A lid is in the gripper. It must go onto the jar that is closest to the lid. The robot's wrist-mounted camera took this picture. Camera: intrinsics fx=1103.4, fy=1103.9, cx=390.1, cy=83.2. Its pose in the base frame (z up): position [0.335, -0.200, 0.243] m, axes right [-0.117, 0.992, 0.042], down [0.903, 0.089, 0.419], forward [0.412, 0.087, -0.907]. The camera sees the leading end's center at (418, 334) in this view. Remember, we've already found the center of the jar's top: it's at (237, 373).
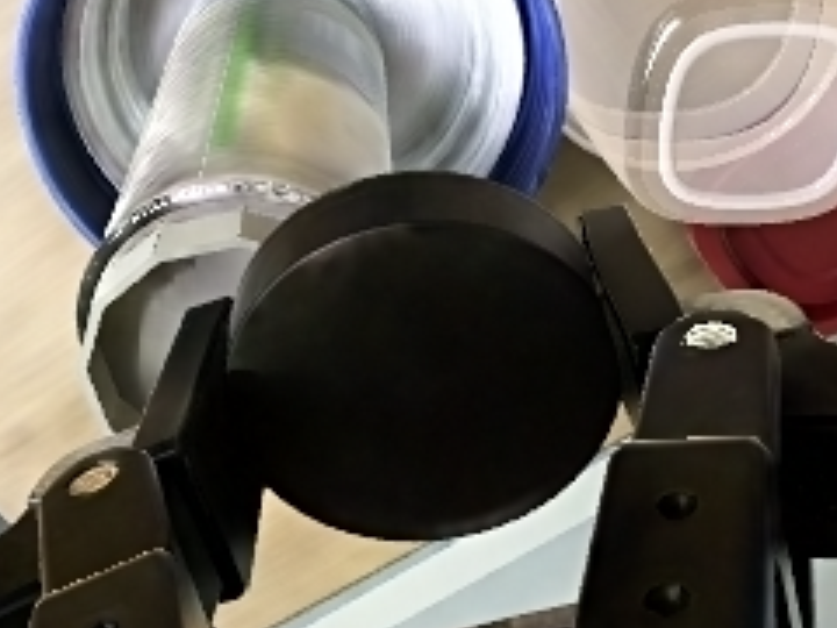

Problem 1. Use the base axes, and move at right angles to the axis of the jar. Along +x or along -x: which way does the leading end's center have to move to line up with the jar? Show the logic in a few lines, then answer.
Move right ≈ -24.6 mm, along [-0.08, 1.00, 0.00]
Move to the far side ≈ 9.0 mm, along [1.00, 0.08, 0.00]
x: -24.6 × -0.08 + 9.0 × 1.0 = 11.0 mm
Answer: +x
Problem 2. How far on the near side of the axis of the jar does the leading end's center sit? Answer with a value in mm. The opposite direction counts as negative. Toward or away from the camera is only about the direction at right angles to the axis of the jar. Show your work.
Leading end at (418, 334), jar at (237, 373)
Gap along the axis ≈ 2.9 mm
Pushed straight on, it lands at (417, 321)
Its miss has a component of 52.9 px to the near side
Scale that way ≈ 5.89 px/mm
Offset = 52.9 / 5.89 = 9.0 mm
Answer: 9.0
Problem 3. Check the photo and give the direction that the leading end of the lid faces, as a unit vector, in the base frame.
[0.02, 0.00, -1.00]
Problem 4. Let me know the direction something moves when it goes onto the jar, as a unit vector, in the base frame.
[0.00, 0.00, -1.00]
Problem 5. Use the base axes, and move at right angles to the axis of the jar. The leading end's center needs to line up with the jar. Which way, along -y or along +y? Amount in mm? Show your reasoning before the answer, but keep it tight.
Move right ≈ -24.6 mm, along [-0.08, 1.00, 0.00]
Move to the far side ≈ 9.0 mm, along [1.00, 0.08, 0.00]
y: -24.6 × 1.0 + 9.0 × 0.08 = -23.9 mm
Answer: -y, 23.9 mm
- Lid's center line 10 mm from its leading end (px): (424, 383)
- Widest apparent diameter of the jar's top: 316 px
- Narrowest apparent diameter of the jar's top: 250 px
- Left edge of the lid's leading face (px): (229, 333)
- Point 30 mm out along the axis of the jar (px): (215, 547)
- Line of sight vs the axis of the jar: 40°
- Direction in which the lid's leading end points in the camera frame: [-0.04, -0.41, 0.91]
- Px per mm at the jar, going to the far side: 5.8
